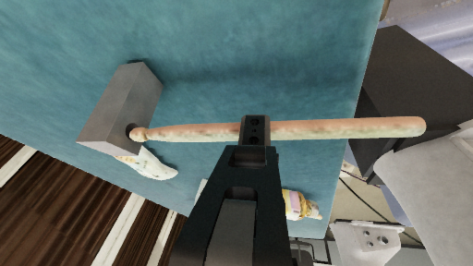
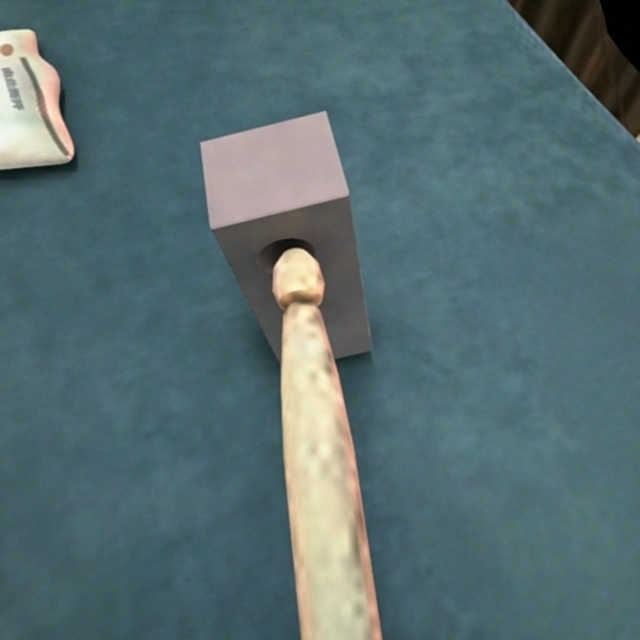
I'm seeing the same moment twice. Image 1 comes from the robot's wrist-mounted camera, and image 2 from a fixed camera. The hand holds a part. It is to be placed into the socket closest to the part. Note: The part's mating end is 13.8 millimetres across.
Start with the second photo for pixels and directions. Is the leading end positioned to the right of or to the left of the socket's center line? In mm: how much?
2 mm right

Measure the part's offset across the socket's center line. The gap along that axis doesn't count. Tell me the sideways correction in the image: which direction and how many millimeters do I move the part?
Left, 2 mm

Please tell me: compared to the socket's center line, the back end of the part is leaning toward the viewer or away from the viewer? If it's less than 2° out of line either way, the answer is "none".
Away

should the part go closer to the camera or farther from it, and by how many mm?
farther from the camera, 5 mm

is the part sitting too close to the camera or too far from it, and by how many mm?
too close to the camera, 5 mm

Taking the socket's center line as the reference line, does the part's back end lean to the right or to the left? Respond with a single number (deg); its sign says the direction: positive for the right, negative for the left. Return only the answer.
-3.9

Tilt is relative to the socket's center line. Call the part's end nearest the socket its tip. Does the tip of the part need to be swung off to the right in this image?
No.
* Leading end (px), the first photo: (130, 134)
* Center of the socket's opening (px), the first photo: (133, 131)
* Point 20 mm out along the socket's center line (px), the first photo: (150, 131)
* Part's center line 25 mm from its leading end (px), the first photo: (155, 134)
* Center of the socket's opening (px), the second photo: (286, 257)
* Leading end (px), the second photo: (294, 250)
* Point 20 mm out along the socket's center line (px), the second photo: (298, 317)
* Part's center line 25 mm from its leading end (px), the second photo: (304, 331)
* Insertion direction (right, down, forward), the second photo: [-0.18, -0.85, 0.49]
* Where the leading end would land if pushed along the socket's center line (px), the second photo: (292, 244)
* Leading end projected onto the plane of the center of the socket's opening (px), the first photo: (128, 134)

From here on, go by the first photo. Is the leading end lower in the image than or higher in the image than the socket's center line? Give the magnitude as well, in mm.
3 mm lower
